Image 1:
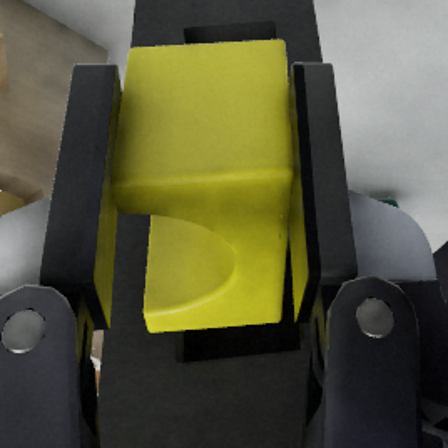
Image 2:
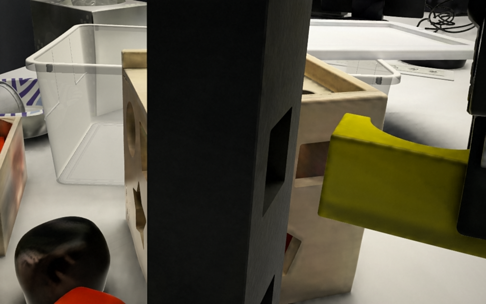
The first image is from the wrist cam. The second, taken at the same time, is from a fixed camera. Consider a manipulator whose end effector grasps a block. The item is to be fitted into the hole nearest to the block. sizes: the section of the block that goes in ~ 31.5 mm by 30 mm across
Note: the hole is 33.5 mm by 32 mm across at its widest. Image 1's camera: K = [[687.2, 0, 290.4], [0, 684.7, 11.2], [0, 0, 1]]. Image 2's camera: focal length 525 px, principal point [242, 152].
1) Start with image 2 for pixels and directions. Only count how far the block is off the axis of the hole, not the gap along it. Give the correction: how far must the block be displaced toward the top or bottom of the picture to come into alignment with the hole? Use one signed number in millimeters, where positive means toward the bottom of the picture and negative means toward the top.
+2.7 mm
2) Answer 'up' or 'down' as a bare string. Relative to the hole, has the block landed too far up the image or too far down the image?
up
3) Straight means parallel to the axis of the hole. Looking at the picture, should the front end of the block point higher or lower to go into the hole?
lower
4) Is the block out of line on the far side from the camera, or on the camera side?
On the far side from the camera, 4.0 mm.
